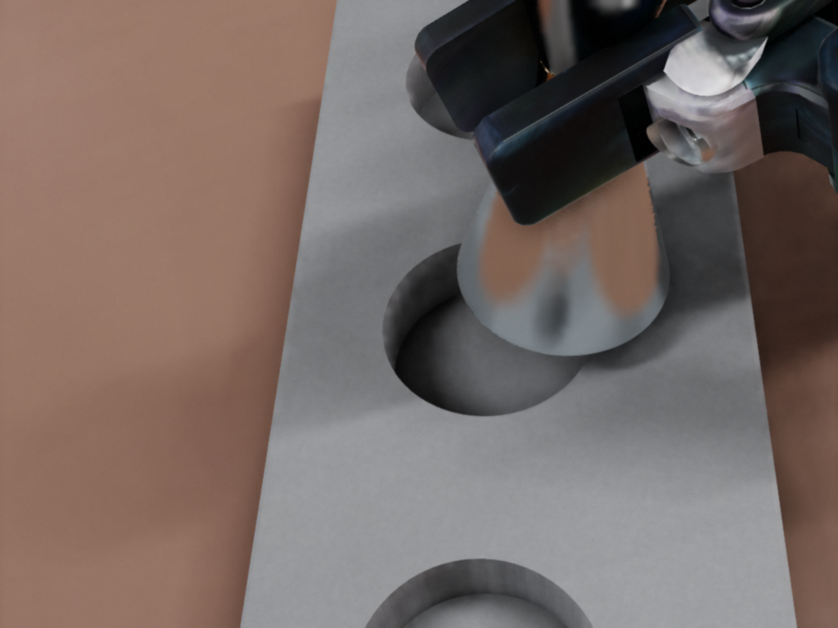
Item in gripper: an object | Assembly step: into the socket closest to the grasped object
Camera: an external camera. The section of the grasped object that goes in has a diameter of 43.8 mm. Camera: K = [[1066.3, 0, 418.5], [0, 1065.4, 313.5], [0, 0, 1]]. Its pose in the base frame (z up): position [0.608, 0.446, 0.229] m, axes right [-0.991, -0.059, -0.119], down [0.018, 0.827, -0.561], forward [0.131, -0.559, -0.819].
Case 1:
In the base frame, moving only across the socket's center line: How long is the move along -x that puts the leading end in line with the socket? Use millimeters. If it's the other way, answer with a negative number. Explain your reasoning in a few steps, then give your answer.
Move right ≈ -16.4 mm, along [-1.00, -0.06, 0.00]
Move farther from the camera ≈ -4.8 mm, along [0.06, -1.00, 0.00]
x: -16.4 × -1.0 + -4.8 × 0.06 = 16.1 mm
Final answer: -16.1

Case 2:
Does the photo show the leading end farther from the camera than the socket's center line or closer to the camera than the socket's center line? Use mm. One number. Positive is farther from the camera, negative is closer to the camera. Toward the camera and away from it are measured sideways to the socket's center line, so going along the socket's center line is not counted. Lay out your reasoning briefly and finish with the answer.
Leading end at (562, 268), socket at (487, 322)
Gap along the axis ≈ 11.0 mm
Pushed straight in, it lands at (562, 299)
Its miss has a component of 18.5 px farther from the camera
Scale that way ≈ 3.83 px/mm
Offset = 18.5 / 3.83 = 4.8 mm
Final answer: +4.8

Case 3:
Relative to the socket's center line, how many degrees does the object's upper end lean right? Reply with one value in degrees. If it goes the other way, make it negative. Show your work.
Leading end at (562, 268)
50 mm back along its center line: (582, 87)
If it were straight, that would be at (559, 92)
The difference has a component of 23.5 px right
At about 5.97 px/mm, that's 23.5 / 5.97 = 3.9 mm
Its upper end leans asin(3.9 / 50) = 4° that way, so its leading end points left
Final answer: +4

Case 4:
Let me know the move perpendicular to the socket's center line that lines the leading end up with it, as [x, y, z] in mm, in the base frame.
[16.1, 5.8, 0.0]

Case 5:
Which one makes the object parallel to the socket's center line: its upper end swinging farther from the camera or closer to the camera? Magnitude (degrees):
closer, 1°

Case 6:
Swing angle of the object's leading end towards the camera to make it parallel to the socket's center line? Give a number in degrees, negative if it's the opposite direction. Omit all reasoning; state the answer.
-1

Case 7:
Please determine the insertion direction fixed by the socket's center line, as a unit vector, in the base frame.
[0.00, 0.00, -1.00]

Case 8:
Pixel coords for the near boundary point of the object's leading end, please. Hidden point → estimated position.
(570, 357)

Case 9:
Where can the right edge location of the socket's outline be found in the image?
(594, 315)

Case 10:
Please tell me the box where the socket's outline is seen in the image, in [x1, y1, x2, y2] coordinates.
[382, 239, 595, 416]

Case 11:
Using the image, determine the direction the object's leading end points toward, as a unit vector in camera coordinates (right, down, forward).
[0.04, 0.58, 0.81]

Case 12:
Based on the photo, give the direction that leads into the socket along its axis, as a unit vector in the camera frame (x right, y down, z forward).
[0.12, 0.56, 0.82]

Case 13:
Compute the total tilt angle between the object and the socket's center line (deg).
5°
